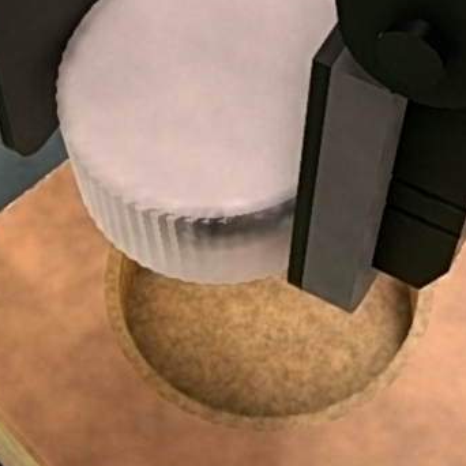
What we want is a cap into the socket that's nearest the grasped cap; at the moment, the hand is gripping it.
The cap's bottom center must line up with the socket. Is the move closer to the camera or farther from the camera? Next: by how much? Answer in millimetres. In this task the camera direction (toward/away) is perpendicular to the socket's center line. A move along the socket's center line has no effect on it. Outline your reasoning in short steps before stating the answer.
Bottom at [222, 156], socket at [267, 277]
Gap along the axis ≈ 26.7 mm
Pushed straight in, it lands at [230, 271]
Its miss has a component of 7.8 px farther from the camera
Scale that way ≈ 7.02 px/mm
Offset = 7.8 / 7.02 = 1.1 mm
Answer: 1.1 mm closer
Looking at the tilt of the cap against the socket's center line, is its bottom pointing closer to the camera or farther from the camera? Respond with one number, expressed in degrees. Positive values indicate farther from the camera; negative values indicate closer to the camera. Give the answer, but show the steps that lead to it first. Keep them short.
If it were straight, the cap would be seen about 33° from end-on
It's seen about 30° from end-on
Its tail end leans 33 - 30 = 3° closer to the camera, so its bottom points farther from the camera
Answer: 3
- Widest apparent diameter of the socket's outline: 300 px
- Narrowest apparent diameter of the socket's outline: 263 px
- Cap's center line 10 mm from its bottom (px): [217, 107]
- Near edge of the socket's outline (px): [274, 417]
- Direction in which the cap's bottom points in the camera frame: [0.09, 0.43, 0.90]
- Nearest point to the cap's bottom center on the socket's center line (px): [265, 162]
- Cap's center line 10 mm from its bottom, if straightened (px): [218, 102]
